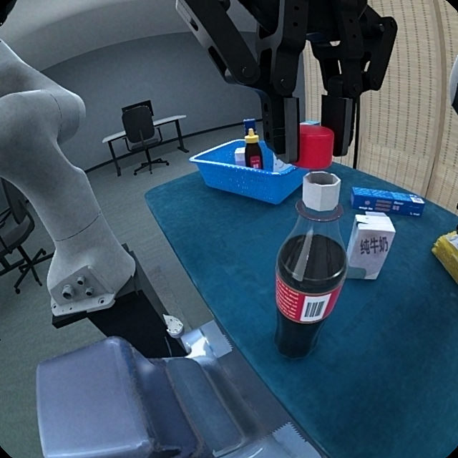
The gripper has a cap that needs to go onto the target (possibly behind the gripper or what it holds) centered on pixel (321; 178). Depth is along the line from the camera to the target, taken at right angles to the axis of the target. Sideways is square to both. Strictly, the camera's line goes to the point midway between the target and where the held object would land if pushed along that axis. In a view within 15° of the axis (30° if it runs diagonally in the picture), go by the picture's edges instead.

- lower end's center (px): (308, 159)
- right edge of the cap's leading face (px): (331, 162)
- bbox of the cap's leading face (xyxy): [285, 151, 331, 169]
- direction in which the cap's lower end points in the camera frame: [0.12, 0.77, 0.63]

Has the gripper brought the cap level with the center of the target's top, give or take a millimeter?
no
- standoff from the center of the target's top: 11.6 mm
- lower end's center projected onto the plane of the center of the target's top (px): (308, 176)

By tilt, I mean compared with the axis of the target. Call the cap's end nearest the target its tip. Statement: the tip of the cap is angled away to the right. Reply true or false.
false

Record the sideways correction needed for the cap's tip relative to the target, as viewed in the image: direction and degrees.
Right, 2°

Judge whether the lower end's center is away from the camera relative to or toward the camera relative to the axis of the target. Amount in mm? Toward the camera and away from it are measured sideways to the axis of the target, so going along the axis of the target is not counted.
1.8 mm away

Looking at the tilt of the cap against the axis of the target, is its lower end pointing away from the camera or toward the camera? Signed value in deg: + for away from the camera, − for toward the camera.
3

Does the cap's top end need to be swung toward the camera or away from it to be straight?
The top end needs to be swung away from the camera.

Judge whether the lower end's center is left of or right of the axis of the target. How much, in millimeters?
9.3 mm left

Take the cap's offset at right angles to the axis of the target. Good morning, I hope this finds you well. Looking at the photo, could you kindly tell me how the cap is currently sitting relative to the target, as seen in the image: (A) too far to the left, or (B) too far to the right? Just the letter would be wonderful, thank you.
A
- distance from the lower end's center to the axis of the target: 9.4 mm
